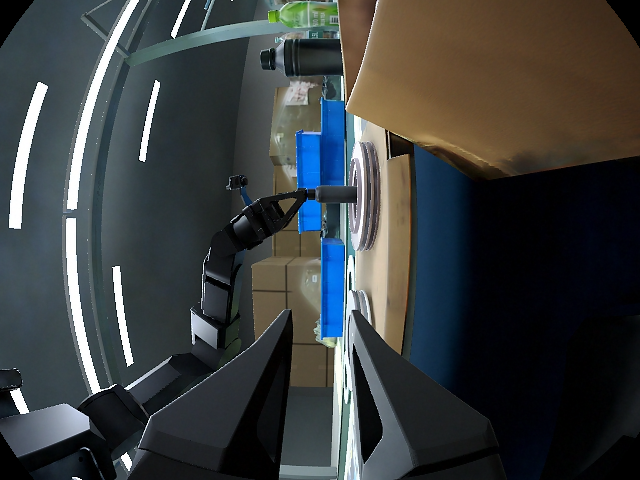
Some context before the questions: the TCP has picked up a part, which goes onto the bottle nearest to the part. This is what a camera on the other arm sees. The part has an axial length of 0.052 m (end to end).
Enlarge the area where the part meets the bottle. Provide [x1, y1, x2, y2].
[260, 150, 360, 250]
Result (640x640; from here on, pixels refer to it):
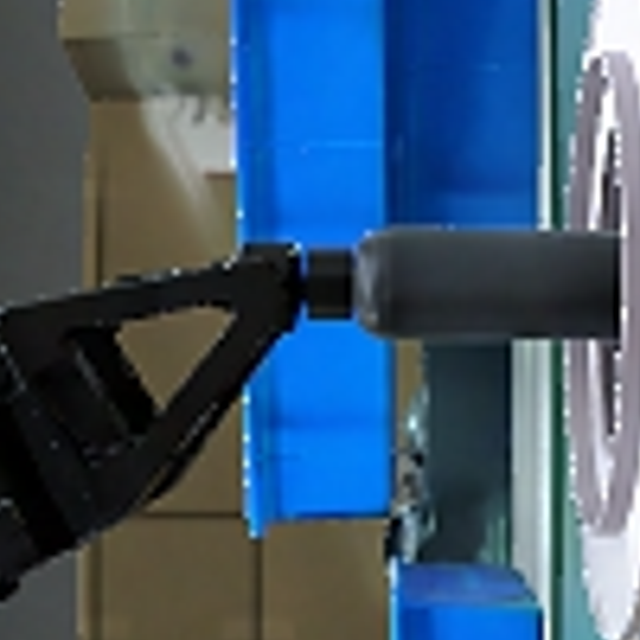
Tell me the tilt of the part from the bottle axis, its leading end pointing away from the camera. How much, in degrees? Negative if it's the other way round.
-5.4
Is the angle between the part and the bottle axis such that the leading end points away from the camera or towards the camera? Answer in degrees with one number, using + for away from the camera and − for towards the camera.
-5.4
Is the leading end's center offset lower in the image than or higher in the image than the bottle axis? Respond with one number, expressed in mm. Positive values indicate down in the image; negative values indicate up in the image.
1.5
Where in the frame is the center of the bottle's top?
[305, 282]
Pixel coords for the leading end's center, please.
[295, 288]
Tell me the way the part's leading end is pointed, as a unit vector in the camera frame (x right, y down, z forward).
[0.99, 0.07, -0.09]
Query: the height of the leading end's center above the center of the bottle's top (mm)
3.4 mm
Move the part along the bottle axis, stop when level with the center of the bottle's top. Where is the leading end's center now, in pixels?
[307, 288]
